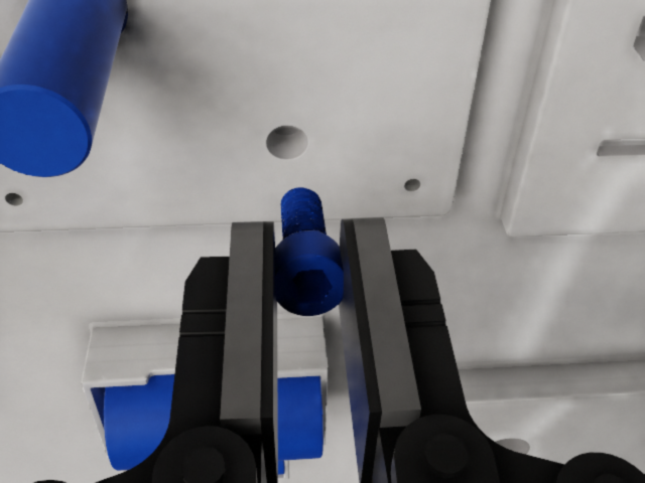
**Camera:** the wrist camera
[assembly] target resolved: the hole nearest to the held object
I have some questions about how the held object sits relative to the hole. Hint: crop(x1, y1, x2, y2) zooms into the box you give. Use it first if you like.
crop(180, 110, 450, 380)
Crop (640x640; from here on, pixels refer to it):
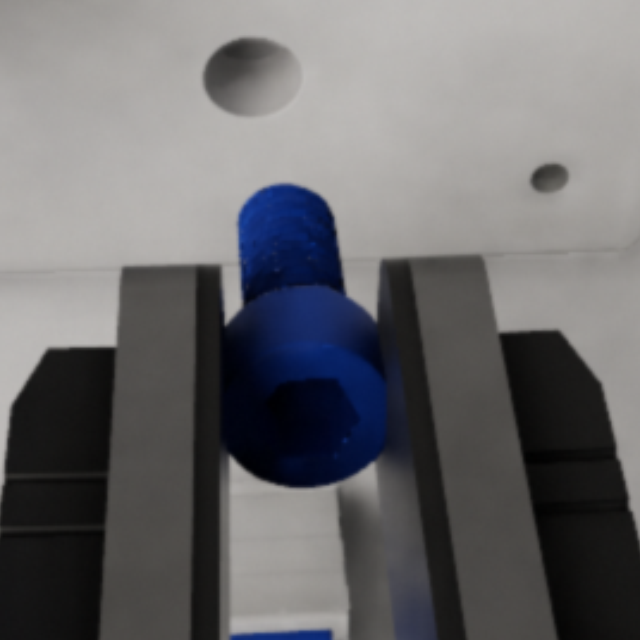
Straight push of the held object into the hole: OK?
No. Swing the held object's back end 11° farther from the camera, pivoting on its leading end. Shift the held object 1.9 mm left. Then guide it straight in.
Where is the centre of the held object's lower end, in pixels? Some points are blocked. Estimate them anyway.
x=286, y=223
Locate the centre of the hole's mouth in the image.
x=253, y=79
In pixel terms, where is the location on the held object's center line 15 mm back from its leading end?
x=296, y=318
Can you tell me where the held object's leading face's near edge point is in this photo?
x=282, y=180
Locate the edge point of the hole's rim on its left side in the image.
x=204, y=82
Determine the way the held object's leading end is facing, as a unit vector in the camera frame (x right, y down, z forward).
[-0.08, -0.53, 0.85]
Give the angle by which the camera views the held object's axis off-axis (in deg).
29
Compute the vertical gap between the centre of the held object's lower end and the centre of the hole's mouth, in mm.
20.7
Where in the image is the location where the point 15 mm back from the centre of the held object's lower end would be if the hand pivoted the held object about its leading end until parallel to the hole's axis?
x=297, y=349
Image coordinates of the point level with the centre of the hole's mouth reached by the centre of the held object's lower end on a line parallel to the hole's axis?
x=273, y=78
